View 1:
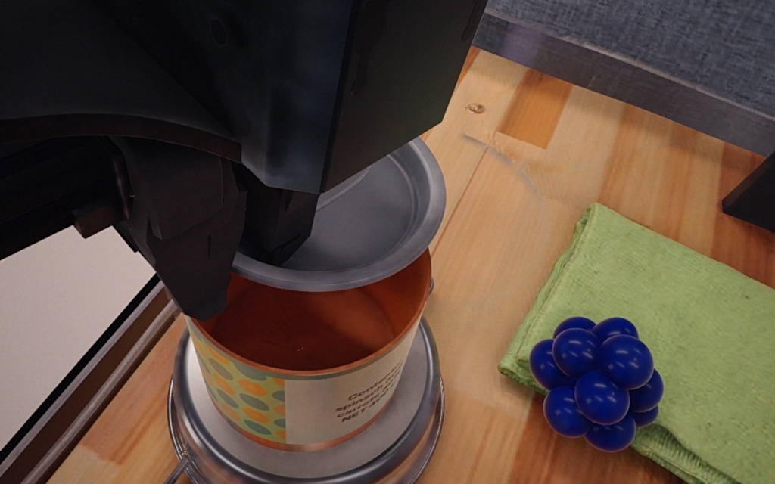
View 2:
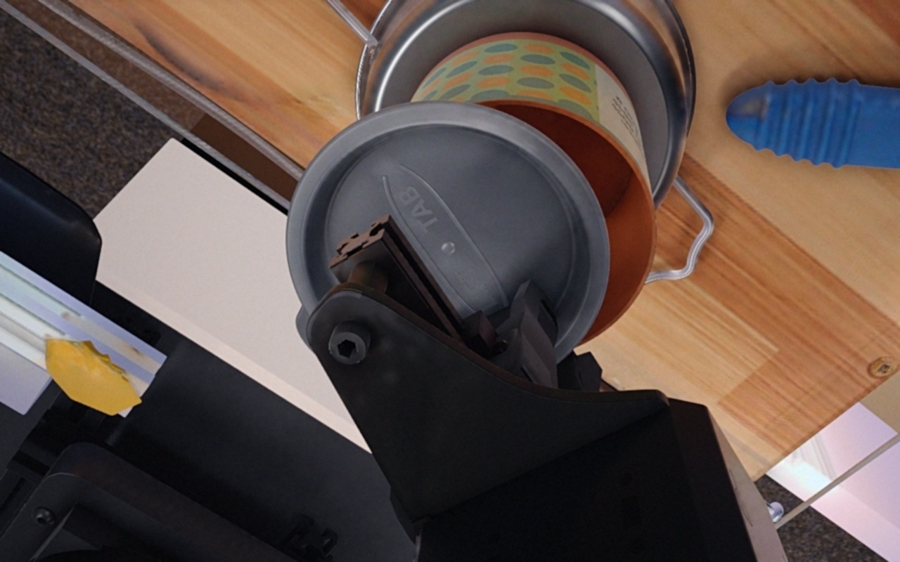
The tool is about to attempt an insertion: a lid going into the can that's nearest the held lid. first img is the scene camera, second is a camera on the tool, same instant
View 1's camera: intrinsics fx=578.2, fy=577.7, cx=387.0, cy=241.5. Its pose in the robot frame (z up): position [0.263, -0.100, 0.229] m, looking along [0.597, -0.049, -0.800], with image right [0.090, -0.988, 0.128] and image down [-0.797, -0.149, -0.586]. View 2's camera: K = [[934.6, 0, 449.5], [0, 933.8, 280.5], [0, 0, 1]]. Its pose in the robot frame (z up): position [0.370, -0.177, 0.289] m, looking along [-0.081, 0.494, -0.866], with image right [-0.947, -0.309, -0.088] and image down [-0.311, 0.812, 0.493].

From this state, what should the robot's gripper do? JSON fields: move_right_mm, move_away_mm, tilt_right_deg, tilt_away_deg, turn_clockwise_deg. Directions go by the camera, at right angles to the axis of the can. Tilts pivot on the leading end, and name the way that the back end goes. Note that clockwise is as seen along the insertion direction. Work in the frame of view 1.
{"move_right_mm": -0.5, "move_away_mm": -12.3, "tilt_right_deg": -2, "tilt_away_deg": -3, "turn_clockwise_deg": 0}
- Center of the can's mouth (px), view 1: (307, 256)
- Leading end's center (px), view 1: (311, 194)
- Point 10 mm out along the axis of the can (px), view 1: (308, 232)
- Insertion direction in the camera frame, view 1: [-0.13, 0.59, 0.80]
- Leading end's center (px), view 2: (448, 247)
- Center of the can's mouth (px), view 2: (508, 239)
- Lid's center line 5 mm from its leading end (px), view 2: (445, 258)
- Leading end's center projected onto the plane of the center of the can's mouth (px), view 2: (452, 226)
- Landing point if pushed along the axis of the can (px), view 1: (310, 218)
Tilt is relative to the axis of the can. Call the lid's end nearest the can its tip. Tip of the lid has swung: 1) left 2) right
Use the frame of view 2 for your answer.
2
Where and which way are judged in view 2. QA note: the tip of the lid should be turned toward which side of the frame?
Left
